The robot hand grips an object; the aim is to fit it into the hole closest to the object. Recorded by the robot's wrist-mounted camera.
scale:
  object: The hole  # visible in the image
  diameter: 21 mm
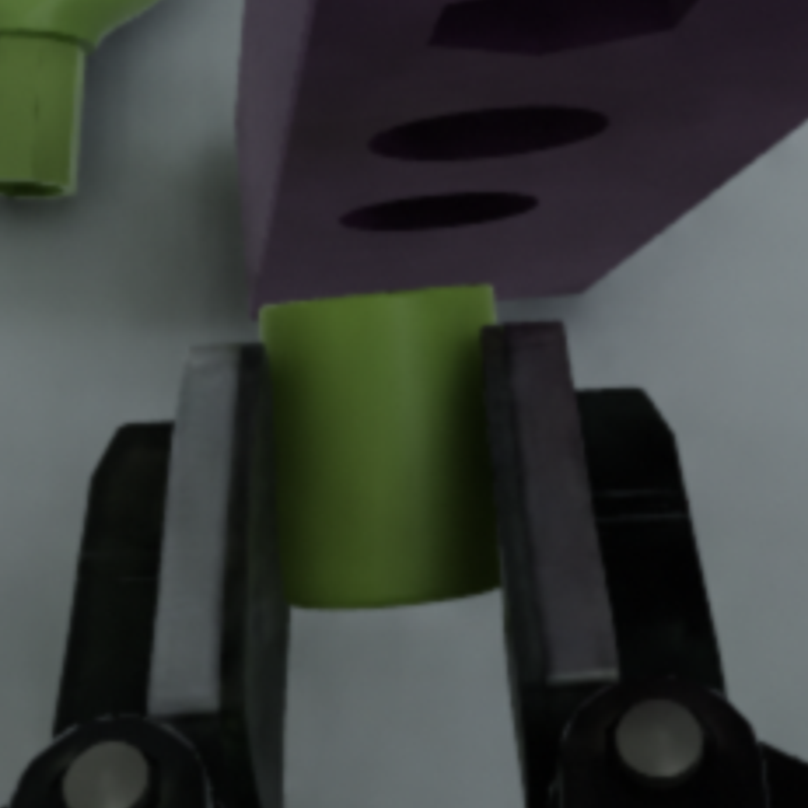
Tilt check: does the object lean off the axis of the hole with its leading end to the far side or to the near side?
Near side
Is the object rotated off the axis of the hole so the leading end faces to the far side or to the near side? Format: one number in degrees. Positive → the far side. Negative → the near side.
-6.0
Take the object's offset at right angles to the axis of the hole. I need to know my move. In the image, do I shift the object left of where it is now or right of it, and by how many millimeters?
Right of it, 10.9 mm
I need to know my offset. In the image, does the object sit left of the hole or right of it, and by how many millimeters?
Left of it, 10.9 mm
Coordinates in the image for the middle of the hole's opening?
(488, 135)
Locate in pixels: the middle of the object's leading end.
(375, 295)
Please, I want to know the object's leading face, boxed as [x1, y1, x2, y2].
[258, 282, 491, 307]
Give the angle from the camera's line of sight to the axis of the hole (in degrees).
78.3 deg
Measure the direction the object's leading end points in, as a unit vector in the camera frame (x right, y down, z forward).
[-0.10, -0.98, 0.18]
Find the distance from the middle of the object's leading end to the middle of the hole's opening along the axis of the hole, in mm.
13.0 mm
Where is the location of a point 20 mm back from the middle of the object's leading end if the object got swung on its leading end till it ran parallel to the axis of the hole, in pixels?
(398, 542)
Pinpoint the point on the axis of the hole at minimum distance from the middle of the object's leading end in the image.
(504, 285)
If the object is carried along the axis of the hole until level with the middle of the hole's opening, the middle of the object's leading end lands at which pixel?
(361, 142)
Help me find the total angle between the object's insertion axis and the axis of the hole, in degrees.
6.0 deg
